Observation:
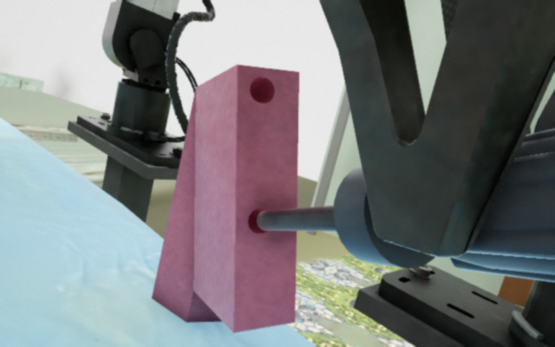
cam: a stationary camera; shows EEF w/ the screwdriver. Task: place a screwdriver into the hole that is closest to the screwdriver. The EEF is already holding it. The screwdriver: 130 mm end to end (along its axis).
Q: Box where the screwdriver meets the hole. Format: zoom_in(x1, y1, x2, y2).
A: zoom_in(220, 170, 320, 270)
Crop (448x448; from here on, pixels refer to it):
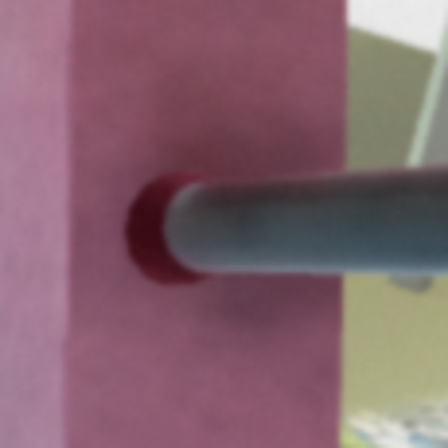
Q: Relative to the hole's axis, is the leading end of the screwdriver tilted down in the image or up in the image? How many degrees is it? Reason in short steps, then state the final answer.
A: Leading end at [195, 226]
30 mm back along its center line: [404, 220]
If it were straight, that would be at [405, 294]
The difference has a component of 70.0 px up in the image
At about 17.28 px/mm, that's 70.0 / 17.28 = 4.1 mm
Its rear end leans asin(4.1 / 30) = 8° that way, so its leading end points down in the image
Answer: 8 deg down
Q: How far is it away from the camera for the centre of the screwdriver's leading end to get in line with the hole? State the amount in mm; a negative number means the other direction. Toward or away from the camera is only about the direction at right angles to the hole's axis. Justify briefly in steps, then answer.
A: Leading end at [195, 226], hole at [181, 228]
Gap along the axis ≈ 2.1 mm
Pushed straight in, it lands at [184, 223]
Its miss has a component of 1.1 px farther from the camera
Scale that way ≈ 12.42 px/mm
Offset = 1.1 / 12.42 = 0.1 mm
Answer: -0.1
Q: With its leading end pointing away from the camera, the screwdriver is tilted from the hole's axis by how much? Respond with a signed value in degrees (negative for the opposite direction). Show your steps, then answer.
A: Leading end at [195, 226]
30 mm back along its center line: [404, 220]
If it were straight, that would be at [405, 294]
The difference has a component of 21.0 px closer to the camera
At about 14.77 px/mm, that's 21.0 / 14.77 = 1.4 mm
Its rear end leans asin(1.4 / 30) = 3° that way, so its leading end points farther from the camera
Answer: +3
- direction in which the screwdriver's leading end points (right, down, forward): [-0.43, 0.11, 0.89]
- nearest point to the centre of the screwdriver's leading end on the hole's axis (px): [192, 232]
